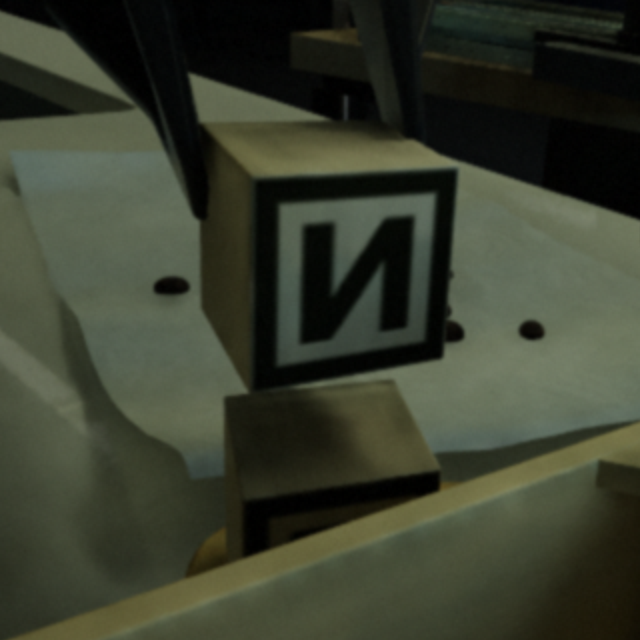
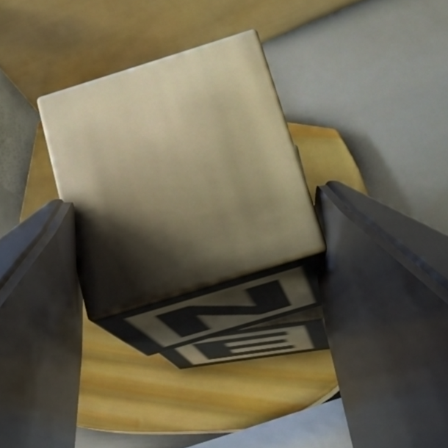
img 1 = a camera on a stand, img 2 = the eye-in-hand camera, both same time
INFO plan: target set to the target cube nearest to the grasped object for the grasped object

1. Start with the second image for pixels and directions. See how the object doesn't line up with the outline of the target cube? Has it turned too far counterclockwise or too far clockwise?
counterclockwise

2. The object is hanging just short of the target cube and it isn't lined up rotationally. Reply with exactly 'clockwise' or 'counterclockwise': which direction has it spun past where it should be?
counterclockwise

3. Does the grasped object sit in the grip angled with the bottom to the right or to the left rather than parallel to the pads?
right

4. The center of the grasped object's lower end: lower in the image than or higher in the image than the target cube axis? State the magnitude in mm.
lower, 2.5 mm

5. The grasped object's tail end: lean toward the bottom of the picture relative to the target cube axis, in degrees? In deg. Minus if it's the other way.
0

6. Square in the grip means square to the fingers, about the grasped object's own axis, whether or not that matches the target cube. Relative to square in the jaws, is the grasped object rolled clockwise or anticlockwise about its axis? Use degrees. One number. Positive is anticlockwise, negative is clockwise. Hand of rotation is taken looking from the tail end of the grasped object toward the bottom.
11

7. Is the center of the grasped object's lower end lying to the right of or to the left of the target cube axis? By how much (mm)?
right, 1.6 mm

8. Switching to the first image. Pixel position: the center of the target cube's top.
(328, 429)

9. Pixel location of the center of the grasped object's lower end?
(319, 334)

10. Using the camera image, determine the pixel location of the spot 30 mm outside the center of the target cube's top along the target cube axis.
(334, 254)

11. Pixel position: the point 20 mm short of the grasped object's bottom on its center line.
(321, 213)

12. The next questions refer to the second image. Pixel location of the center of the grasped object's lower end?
(215, 232)

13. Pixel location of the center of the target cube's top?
(220, 241)

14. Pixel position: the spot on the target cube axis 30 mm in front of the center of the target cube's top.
(186, 188)

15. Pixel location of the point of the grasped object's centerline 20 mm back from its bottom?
(192, 194)

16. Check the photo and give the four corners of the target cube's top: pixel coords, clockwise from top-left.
(123, 171), (297, 142), (325, 317), (140, 344)

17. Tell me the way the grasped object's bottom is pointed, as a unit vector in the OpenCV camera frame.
[0.19, 0.32, 0.93]

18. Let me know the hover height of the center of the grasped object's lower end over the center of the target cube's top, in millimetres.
15.6 mm

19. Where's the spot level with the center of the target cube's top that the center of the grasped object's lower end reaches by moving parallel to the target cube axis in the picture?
(230, 256)

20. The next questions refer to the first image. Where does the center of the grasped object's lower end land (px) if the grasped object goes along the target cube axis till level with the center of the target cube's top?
(317, 421)
